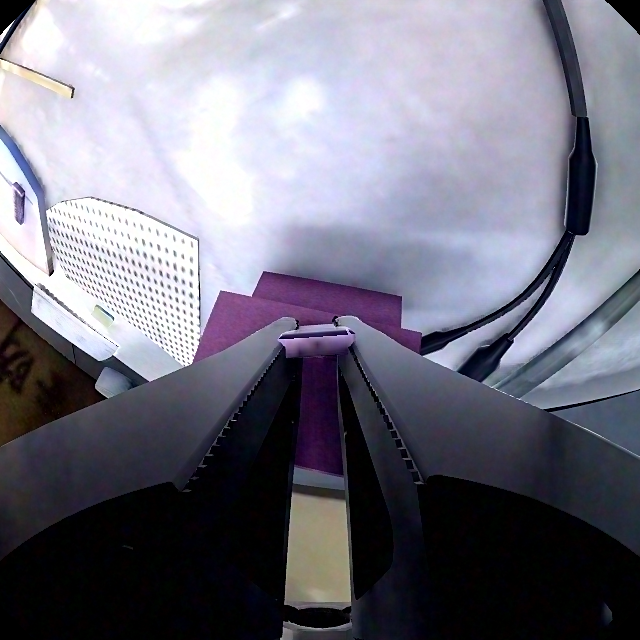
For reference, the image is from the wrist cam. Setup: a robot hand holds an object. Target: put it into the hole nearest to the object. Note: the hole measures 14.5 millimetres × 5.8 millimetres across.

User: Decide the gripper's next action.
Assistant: Tilt the object's tail end 25° away from the viewer, pivoting on its leading end. Roll it 17° clockwise, as seen from its tail end. Shift the object 3.7 mm toward the viewer. Then guide it straight in.
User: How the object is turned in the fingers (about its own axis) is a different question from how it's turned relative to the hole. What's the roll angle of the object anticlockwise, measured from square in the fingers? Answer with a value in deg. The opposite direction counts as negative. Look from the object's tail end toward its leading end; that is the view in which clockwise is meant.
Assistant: +4
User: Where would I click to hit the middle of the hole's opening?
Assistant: (319, 348)
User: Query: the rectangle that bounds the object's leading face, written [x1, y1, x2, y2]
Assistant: [297, 323, 342, 340]
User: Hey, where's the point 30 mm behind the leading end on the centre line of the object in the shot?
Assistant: (317, 340)
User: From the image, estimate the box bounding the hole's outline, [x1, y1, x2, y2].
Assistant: [293, 333, 346, 362]
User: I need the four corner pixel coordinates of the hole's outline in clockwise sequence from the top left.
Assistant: (298, 333), (346, 344), (342, 362), (293, 351)
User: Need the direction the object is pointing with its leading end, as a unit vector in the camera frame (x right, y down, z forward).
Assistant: [0.01, -0.01, 1.00]
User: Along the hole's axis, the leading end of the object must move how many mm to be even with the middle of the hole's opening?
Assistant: 3.8 mm
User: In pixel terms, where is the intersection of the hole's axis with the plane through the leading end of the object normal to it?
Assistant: (319, 343)
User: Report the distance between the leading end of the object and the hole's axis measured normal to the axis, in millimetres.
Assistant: 3.7 mm
